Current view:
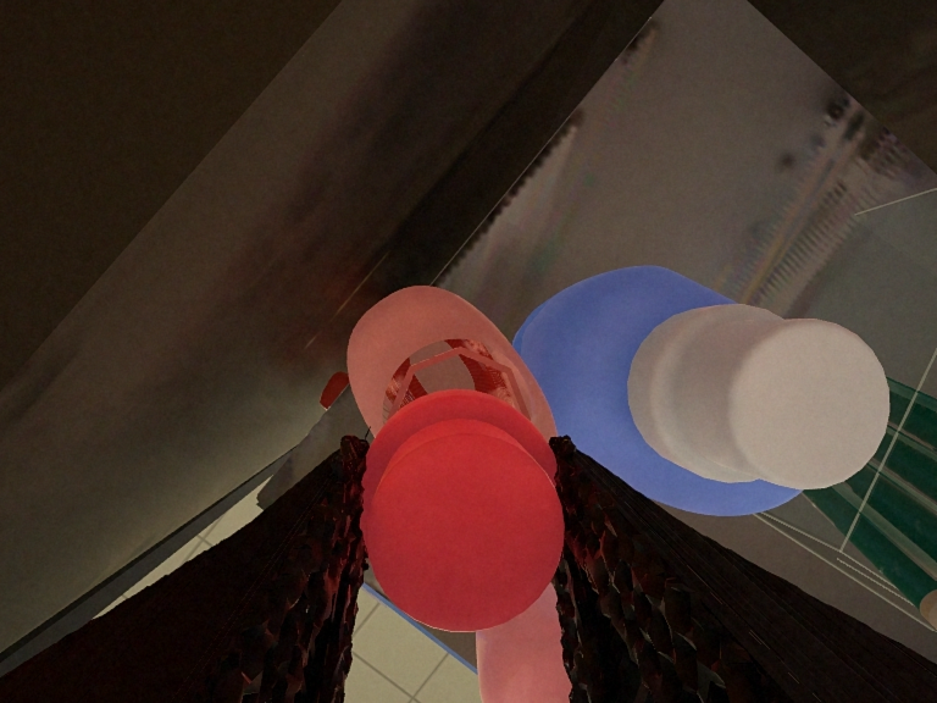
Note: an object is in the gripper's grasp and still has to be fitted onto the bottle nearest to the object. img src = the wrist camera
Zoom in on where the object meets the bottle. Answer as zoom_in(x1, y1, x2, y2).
zoom_in(350, 300, 720, 670)
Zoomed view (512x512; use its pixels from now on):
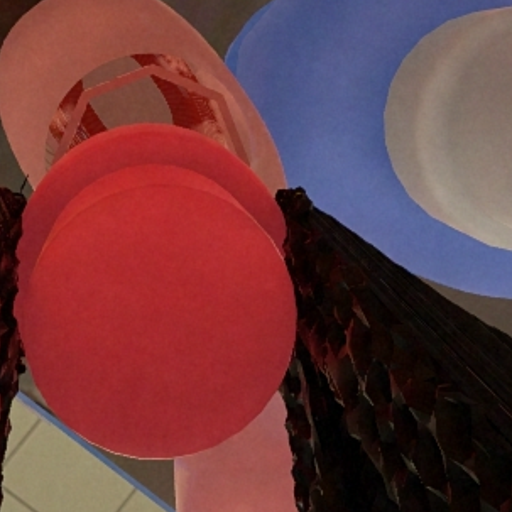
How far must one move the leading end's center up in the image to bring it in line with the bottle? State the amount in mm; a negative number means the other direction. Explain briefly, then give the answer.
Leading end at (149, 253), bottle at (151, 163)
Gap along the axis ≈ 10.5 mm
Pushed straight on, it lands at (145, 235)
Its miss has a component of 71.5 px down in the image
Scale that way ≈ 6.47 px/mm
Offset = 71.5 / 6.47 = 11.1 mm
So: 11.1
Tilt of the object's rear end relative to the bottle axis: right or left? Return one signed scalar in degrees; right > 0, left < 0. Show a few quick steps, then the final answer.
Leading end at (149, 253)
20 mm back along its center line: (157, 301)
If it were straight, that would be at (158, 304)
The difference has a component of 1.2 px left
At about 9.11 px/mm, that's 1.2 / 9.11 = 0.1 mm
Its rear end leans asin(0.1 / 20) = 0° that way
So: 0
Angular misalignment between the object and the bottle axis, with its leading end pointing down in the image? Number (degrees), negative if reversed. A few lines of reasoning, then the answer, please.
Leading end at (149, 253)
20 mm back along its center line: (157, 301)
If it were straight, that would be at (158, 304)
The difference has a component of 2.5 px up in the image
At about 9.1 px/mm, that's 2.5 / 9.1 = 0.3 mm
Its rear end leans asin(0.3 / 20) = 1° that way, so its leading end points down in the image
So: 1
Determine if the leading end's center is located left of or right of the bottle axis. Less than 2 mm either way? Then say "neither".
neither
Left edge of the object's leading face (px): (16, 256)
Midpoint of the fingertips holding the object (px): (150, 232)
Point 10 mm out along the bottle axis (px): (155, 173)
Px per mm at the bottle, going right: 6.5
